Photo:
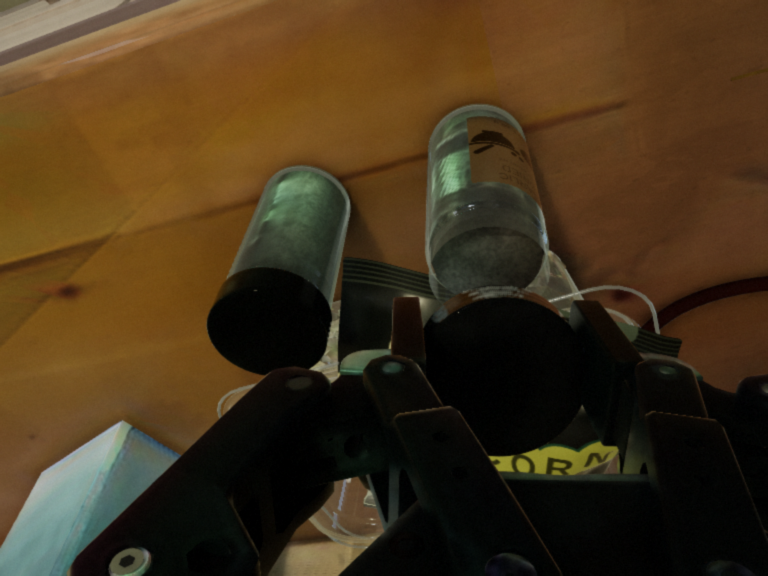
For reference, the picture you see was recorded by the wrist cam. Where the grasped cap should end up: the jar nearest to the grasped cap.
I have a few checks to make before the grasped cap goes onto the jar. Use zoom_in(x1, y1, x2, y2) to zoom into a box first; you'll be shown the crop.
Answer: zoom_in(320, 200, 660, 540)
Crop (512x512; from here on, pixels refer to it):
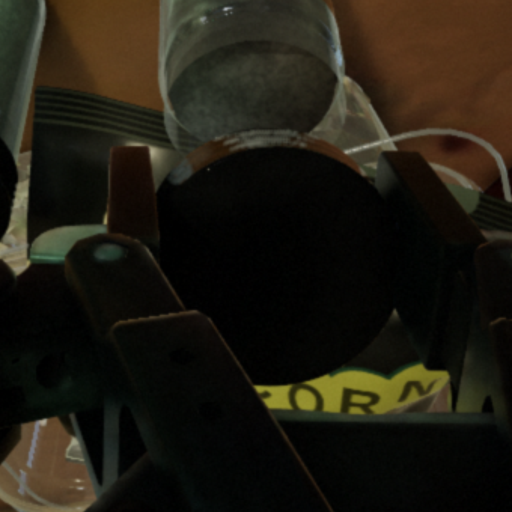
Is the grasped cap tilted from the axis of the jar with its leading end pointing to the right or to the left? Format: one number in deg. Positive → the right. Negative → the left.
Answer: -5
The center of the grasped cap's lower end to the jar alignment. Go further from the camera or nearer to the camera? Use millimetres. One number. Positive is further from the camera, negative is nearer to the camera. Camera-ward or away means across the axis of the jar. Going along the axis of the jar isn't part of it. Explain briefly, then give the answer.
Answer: Leading end at (263, 243), jar at (251, 91)
Gap along the axis ≈ 47.8 mm
Pushed straight on, it lands at (249, 86)
Its miss has a component of 5.3 px nearer to the camera
Scale that way ≈ 3.54 px/mm
Offset = 5.3 / 3.54 = 1.5 mm
=> 1.5
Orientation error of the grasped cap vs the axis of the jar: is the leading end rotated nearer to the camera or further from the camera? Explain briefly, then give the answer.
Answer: If it were straight, the grasped cap would be seen about 47° from end-on
It's seen about 23° from end-on
Its rear end leans 47 - 23 = 24° nearer to the camera, so its leading end points further from the camera
=> Further
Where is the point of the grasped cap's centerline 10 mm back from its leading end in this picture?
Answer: (270, 265)
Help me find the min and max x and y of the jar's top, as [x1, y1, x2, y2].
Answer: [170, 22, 335, 152]
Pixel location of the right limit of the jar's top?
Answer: (336, 83)
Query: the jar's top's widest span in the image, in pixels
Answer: 166
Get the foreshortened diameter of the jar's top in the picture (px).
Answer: 129
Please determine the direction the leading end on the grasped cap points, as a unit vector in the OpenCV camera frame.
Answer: [0.05, -0.27, 0.96]
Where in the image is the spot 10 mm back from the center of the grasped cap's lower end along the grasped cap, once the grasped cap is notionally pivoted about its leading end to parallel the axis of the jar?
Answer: (267, 285)
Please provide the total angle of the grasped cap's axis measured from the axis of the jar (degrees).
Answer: 25
